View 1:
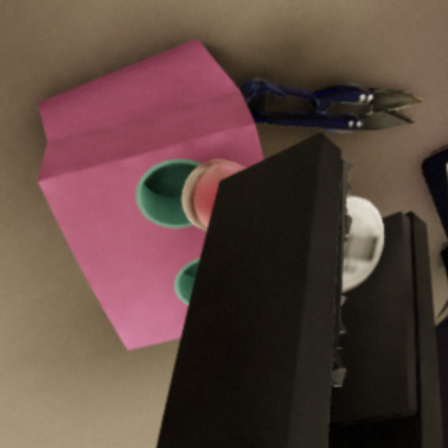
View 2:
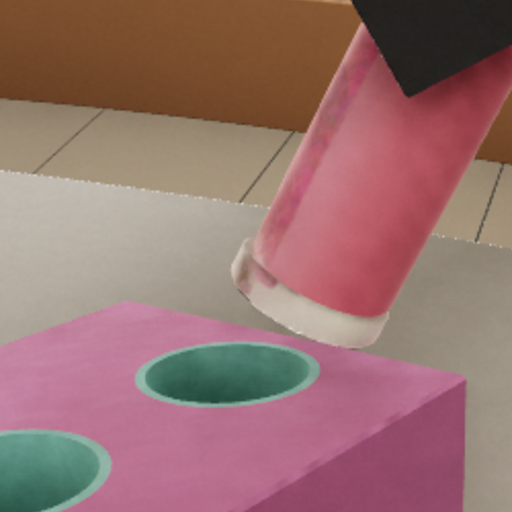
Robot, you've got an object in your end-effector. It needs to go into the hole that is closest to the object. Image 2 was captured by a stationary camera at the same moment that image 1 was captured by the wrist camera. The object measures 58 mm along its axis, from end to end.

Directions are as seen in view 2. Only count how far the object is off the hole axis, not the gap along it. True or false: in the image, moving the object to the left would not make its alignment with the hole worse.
True
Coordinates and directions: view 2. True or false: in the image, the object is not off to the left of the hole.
True
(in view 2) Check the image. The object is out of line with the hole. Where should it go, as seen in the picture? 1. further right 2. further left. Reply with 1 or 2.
2
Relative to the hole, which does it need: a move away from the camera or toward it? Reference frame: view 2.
away
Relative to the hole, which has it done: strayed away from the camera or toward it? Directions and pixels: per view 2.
toward
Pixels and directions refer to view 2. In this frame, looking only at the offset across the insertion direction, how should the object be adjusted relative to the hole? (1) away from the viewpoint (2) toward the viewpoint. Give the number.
1
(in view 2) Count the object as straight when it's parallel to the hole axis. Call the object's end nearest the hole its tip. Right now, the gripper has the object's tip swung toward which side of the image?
Left
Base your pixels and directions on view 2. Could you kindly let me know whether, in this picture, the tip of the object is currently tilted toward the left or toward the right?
The tip is tilted toward the left.
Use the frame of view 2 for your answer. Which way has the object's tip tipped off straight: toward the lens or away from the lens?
Away from the lens, by 7°.
